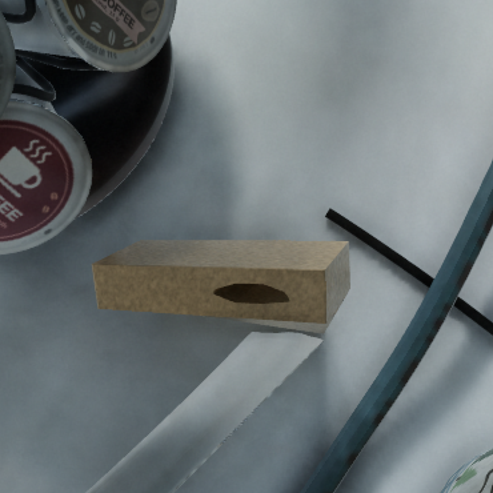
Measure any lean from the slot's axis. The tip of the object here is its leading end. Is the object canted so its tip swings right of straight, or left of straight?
Left
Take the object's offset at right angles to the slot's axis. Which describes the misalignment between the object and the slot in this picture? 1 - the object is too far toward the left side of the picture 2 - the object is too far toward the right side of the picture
2
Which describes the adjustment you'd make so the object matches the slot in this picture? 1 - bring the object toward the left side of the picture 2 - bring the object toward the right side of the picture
1
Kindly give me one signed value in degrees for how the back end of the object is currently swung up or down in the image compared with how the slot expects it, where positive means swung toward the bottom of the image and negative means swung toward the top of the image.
-3°
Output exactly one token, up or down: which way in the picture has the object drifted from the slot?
down
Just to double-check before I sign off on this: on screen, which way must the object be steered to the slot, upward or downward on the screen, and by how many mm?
Upward, 5.3 mm
